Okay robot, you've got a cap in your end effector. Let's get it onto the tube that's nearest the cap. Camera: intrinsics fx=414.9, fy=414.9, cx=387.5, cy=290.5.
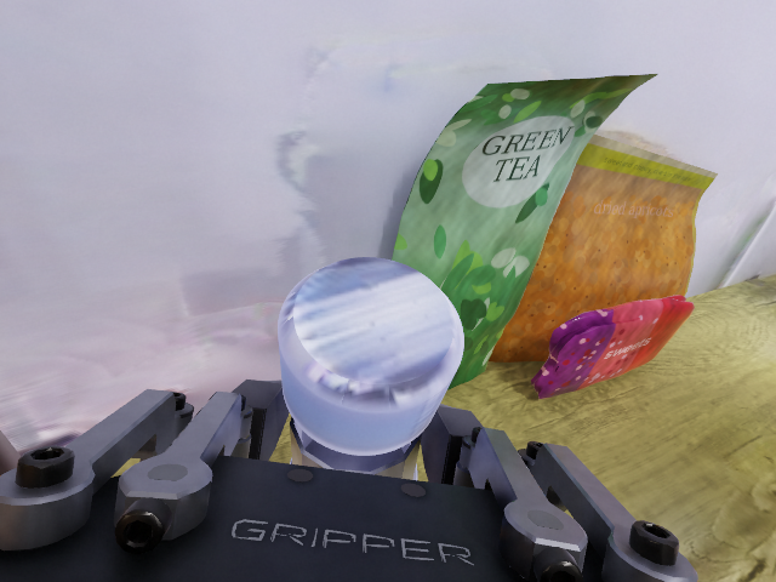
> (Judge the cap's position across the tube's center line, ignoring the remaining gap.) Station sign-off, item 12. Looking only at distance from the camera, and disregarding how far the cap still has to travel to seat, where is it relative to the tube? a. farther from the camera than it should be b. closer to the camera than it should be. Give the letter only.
a
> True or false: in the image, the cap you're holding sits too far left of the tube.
False
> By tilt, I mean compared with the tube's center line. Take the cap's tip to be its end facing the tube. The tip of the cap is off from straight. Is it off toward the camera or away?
away
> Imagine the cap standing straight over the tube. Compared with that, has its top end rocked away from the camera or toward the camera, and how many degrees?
Toward the camera, 13 degrees.
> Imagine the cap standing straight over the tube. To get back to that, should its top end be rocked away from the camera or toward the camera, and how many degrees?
Away from the camera, 13 degrees.
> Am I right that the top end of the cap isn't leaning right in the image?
No
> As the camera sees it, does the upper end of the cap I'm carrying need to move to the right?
No
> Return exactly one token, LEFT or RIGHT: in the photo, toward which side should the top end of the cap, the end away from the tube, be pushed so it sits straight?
LEFT
